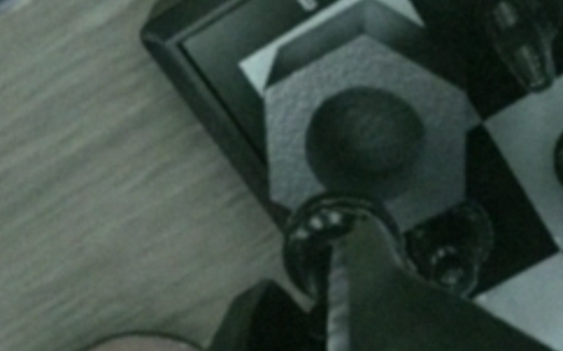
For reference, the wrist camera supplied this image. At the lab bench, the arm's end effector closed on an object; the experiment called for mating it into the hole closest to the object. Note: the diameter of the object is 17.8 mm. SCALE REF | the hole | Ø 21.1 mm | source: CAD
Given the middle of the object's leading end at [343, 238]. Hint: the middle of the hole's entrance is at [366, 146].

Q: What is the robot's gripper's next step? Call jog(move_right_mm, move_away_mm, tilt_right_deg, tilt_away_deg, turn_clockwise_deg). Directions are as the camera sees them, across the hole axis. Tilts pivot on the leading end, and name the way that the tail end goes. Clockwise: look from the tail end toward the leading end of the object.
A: jog(1.9, -1.8, -4, -8, 0)
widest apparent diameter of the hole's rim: 125 px
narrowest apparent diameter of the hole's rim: 117 px
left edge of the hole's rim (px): [304, 138]
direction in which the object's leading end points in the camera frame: [-0.08, -0.63, 0.77]
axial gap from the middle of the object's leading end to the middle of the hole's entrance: 34.4 mm
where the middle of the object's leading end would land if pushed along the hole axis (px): [354, 155]
